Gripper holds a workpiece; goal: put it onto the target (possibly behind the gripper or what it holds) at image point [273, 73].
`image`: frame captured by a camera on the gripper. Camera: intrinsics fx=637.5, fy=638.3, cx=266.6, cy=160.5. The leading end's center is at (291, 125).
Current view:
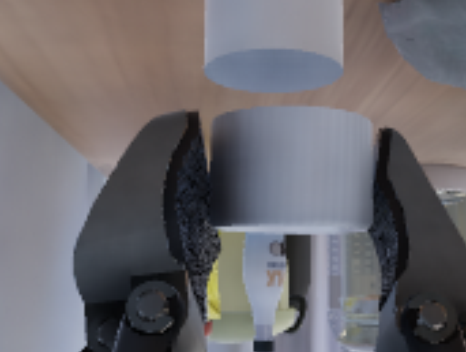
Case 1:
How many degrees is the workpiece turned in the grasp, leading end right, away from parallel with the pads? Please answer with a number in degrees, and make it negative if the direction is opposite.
0
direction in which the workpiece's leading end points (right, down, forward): [0.02, -0.99, 0.16]

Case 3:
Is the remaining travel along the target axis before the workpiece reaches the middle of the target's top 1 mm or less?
no
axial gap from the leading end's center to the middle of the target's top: 11.8 mm
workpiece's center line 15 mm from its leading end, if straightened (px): (291, 189)
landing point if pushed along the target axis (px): (291, 75)
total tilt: 1 deg
